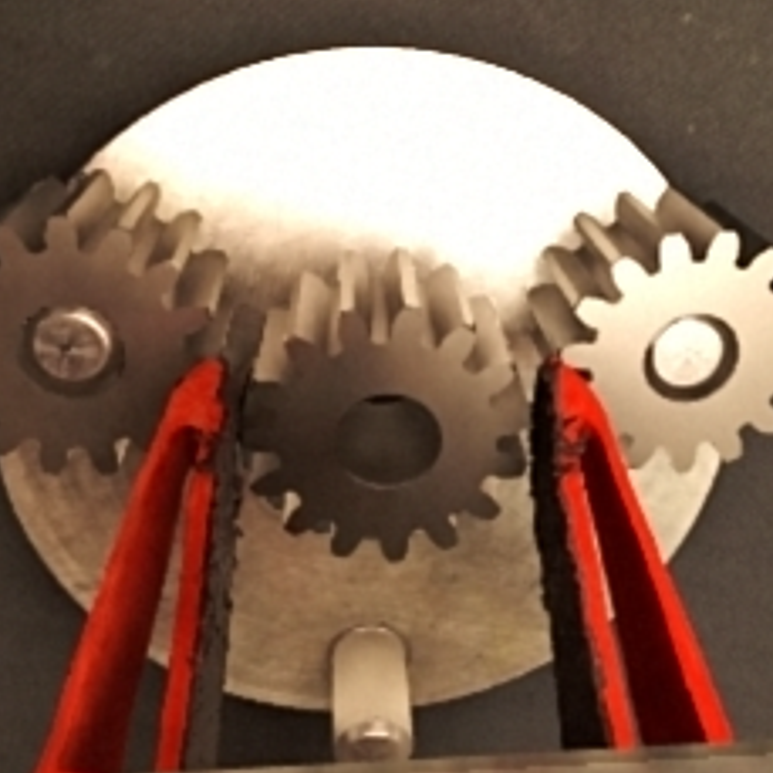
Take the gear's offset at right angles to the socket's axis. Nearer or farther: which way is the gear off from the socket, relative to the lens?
Nearer

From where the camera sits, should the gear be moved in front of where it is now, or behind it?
behind

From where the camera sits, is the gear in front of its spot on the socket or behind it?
in front

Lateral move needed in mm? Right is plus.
-2.5 mm
